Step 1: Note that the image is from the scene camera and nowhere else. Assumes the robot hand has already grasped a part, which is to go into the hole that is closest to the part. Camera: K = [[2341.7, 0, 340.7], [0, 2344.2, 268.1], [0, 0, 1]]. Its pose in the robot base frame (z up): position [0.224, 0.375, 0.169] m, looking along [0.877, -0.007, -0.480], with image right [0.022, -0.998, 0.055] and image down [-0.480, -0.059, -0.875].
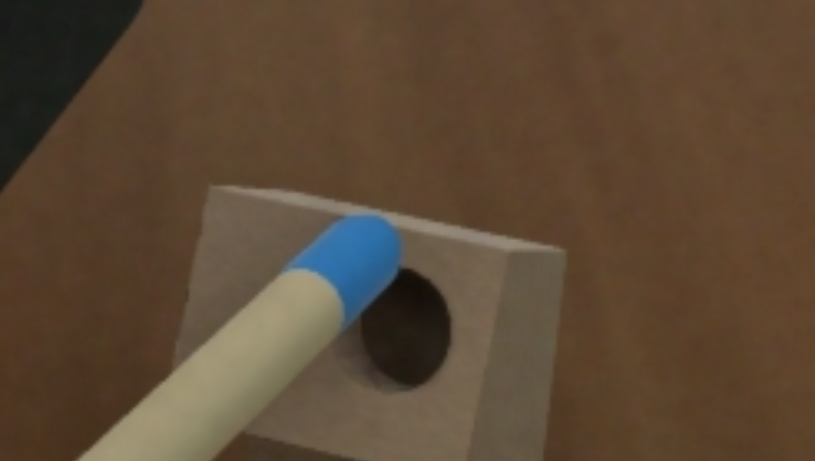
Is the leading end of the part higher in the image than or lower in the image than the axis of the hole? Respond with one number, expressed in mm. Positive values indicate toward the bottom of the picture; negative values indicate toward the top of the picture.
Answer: -9.2
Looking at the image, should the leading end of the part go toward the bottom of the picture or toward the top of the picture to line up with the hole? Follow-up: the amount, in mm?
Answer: down, 9.2 mm
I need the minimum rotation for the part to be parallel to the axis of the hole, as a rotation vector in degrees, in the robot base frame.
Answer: [11, 25, 6]
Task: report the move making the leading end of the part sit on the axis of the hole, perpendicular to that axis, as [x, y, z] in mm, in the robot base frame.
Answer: [-3.9, 1.5, -8.4]
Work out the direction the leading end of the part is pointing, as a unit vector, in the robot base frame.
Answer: [0.90, -0.43, 0.02]
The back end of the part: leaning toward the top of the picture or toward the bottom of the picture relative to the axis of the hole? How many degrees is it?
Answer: down, 25°
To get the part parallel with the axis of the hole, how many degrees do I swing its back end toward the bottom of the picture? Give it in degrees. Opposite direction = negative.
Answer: -25
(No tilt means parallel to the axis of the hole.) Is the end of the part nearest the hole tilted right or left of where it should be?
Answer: right
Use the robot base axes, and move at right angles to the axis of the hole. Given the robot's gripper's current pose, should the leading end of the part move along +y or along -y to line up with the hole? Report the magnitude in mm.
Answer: +y, 1.5 mm
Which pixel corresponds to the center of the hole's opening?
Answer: (389, 329)
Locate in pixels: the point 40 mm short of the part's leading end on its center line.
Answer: (170, 436)
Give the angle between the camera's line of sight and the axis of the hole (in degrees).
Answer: 15°
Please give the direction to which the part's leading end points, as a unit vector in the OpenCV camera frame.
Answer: [0.45, -0.42, 0.79]
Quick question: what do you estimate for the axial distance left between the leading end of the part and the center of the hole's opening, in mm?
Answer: 13.8 mm
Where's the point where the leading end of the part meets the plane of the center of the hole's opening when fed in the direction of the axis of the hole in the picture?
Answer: (409, 241)
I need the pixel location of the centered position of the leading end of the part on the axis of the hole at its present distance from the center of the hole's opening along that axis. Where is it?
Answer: (354, 334)
